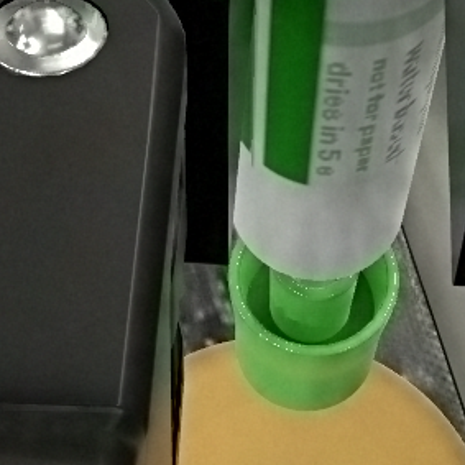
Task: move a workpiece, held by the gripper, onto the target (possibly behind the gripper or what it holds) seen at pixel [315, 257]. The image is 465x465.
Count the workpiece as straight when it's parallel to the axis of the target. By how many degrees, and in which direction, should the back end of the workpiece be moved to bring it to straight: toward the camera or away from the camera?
3°, toward the camera
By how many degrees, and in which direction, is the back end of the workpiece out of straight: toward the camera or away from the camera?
3°, away from the camera
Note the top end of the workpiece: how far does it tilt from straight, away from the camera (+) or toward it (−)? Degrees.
3°
